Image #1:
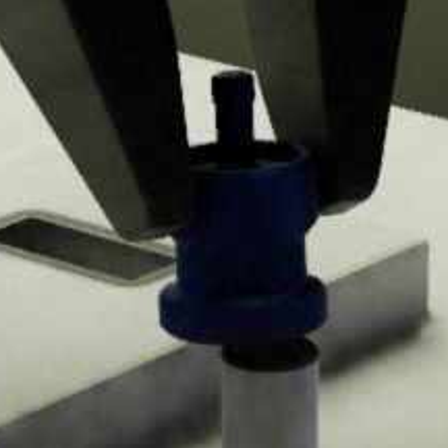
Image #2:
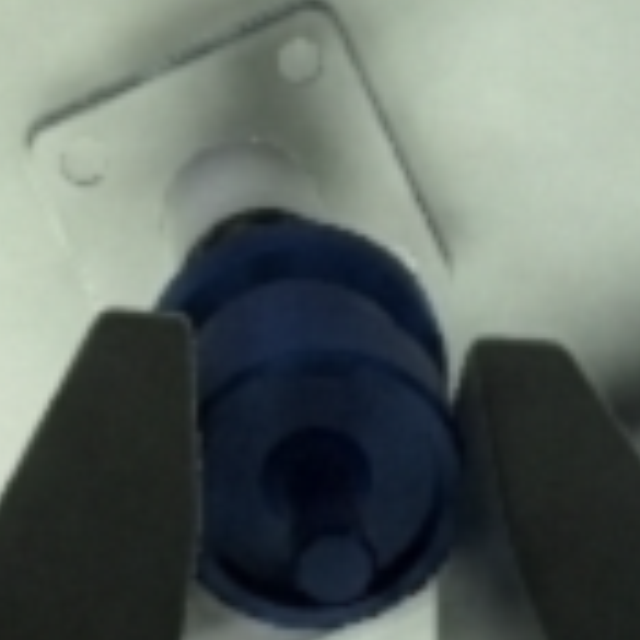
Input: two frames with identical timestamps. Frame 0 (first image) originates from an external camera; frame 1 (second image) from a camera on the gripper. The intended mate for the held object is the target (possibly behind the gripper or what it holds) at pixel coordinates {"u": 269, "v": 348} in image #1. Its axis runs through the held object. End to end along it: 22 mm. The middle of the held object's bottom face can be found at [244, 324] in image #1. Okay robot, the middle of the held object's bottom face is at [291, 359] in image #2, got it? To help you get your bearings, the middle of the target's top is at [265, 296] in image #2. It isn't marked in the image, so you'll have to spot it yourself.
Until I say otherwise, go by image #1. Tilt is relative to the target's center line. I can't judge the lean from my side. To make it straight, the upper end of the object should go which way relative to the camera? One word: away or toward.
toward
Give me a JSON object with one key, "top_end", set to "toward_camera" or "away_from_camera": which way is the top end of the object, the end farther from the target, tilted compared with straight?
{"top_end": "away_from_camera"}
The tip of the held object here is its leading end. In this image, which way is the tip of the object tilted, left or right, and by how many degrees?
Right, 2 degrees
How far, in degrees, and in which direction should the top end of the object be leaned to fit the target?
2° to the right
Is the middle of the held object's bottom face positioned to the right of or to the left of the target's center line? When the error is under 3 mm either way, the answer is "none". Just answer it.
none
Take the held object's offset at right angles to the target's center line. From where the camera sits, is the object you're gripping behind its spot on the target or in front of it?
Behind
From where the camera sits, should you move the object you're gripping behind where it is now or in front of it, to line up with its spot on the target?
In front
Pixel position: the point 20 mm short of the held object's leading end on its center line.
[233, 94]
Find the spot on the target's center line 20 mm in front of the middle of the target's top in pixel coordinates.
[269, 124]
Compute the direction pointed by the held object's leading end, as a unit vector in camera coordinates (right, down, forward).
[0.03, 0.96, 0.27]
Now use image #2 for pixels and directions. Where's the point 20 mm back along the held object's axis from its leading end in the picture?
[330, 549]
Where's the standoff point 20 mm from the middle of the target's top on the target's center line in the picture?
[304, 427]
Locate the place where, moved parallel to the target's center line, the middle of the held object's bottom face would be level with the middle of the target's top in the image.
[288, 350]
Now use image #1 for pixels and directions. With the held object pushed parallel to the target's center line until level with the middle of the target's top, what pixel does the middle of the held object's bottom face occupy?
[244, 340]
